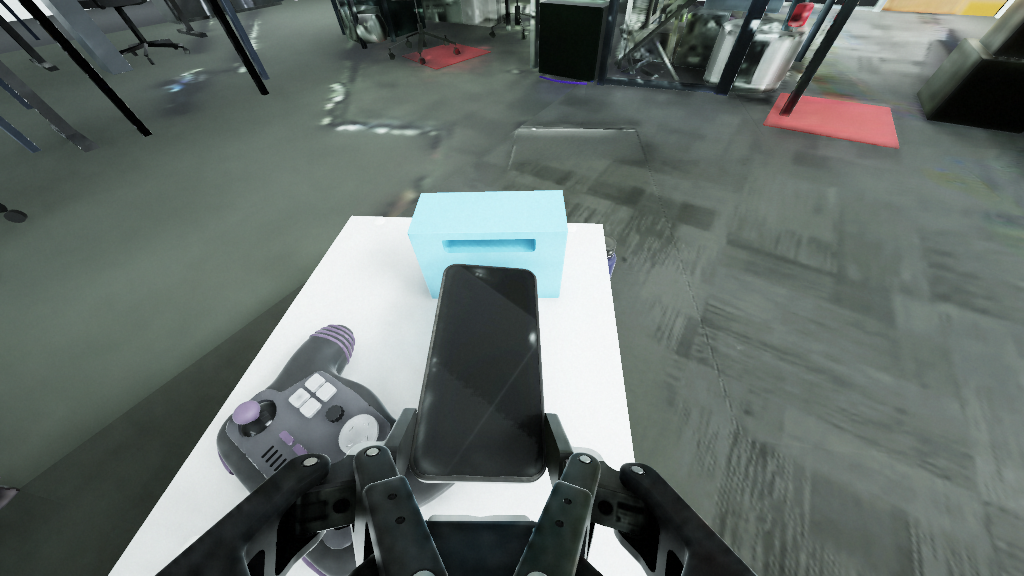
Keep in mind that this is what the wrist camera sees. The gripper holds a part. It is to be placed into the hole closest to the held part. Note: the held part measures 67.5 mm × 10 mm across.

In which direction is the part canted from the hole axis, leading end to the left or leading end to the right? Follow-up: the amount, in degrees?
left, 1°
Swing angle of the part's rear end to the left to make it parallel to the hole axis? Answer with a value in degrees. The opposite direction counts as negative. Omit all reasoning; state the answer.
+1
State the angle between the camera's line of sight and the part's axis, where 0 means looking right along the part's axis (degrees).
48°
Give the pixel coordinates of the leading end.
x=490, y=269
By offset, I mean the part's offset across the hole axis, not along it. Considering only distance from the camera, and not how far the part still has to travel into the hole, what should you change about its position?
Move it closer to the camera
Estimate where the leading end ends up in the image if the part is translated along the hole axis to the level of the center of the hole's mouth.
x=492, y=253
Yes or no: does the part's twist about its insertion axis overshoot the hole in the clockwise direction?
Yes
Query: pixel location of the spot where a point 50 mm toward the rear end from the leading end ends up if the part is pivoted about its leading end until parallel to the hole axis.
x=486, y=326
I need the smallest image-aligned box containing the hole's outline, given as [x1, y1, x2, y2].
[441, 238, 536, 253]
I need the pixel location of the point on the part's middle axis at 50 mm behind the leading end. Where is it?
x=487, y=327
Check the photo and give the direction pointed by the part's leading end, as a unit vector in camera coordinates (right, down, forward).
[0.00, -0.78, 0.62]
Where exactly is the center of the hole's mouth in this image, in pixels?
x=489, y=246
